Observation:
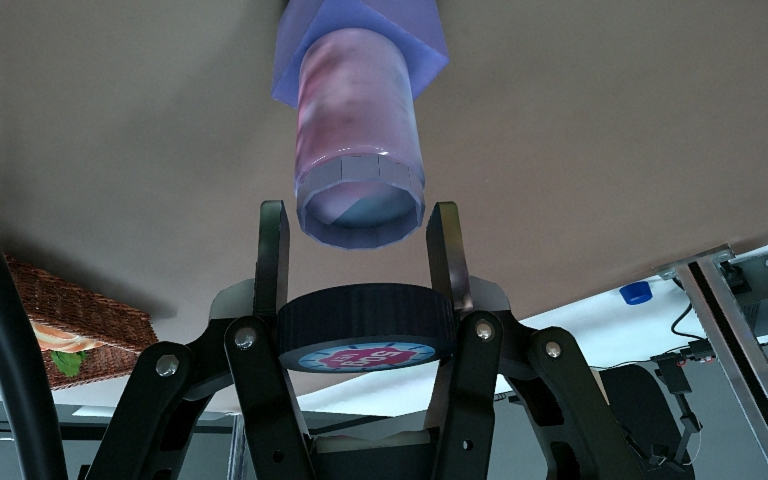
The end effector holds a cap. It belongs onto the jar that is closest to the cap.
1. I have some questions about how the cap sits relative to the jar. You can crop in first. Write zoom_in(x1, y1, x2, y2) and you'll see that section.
zoom_in(220, 70, 530, 380)
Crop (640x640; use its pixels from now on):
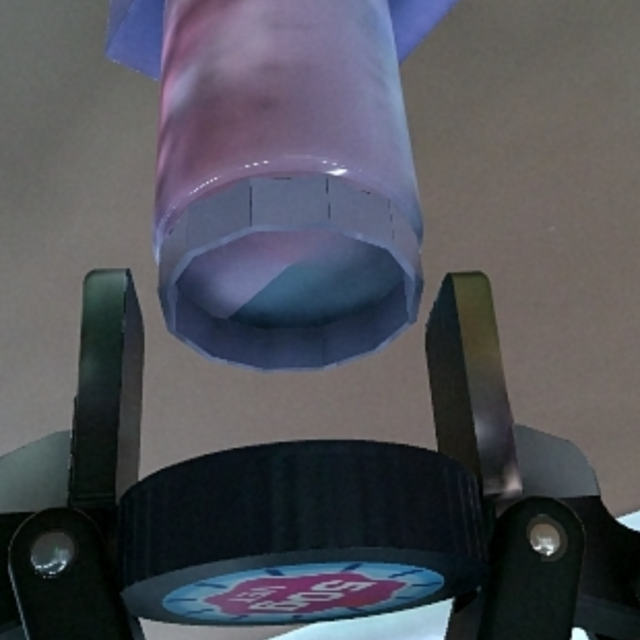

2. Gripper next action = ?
Tilt the cap's rear end 4° towards the camera, pivoting on its leading end. Move the cap 2.9 mm away from the camera. Then guide it straight on.
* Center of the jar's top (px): [292, 308]
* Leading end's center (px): [300, 501]
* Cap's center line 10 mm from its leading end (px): [304, 569]
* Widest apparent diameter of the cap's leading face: 358 px
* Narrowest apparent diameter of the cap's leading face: 105 px
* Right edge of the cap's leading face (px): [473, 488]
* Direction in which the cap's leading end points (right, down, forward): [-0.08, -0.89, 0.45]
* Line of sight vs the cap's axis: 73°
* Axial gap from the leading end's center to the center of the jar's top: 36.3 mm
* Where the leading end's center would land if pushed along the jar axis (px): [289, 298]
